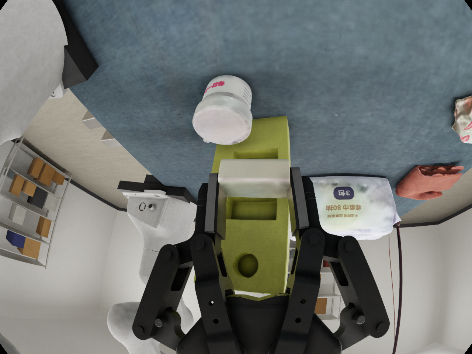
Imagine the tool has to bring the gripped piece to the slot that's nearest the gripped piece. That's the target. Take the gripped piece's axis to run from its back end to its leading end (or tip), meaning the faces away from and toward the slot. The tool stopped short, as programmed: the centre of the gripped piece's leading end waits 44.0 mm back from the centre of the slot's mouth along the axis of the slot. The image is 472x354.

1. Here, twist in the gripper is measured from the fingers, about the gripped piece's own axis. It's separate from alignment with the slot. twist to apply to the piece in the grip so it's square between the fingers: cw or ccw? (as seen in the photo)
ccw

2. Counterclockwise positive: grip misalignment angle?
-6°

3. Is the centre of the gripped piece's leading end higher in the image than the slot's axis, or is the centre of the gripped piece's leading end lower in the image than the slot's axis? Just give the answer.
Lower

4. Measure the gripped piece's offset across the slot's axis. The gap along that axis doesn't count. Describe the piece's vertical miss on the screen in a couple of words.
Too far down

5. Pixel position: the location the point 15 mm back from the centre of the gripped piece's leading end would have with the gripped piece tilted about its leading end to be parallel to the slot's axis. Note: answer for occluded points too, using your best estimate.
(251,177)

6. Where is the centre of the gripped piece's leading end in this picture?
(256,187)

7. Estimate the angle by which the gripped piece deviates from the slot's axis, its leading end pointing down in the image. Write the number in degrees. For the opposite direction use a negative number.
0

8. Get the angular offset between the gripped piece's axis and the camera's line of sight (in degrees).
25

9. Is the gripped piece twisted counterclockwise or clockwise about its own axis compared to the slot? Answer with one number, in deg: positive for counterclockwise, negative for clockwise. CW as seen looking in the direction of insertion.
1

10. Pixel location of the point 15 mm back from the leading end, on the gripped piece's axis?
(255,177)

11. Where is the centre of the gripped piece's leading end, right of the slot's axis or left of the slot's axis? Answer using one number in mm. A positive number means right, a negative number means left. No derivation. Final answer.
15.4

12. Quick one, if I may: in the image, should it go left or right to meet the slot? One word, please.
left

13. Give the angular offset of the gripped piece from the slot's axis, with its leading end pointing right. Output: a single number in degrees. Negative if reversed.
-9

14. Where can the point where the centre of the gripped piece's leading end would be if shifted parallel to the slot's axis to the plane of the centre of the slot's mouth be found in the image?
(267,207)

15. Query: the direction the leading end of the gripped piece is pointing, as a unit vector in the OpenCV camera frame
[0.16, 0.47, 0.87]

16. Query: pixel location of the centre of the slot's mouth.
(250,207)

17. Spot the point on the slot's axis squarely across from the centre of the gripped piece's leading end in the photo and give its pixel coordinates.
(235,188)
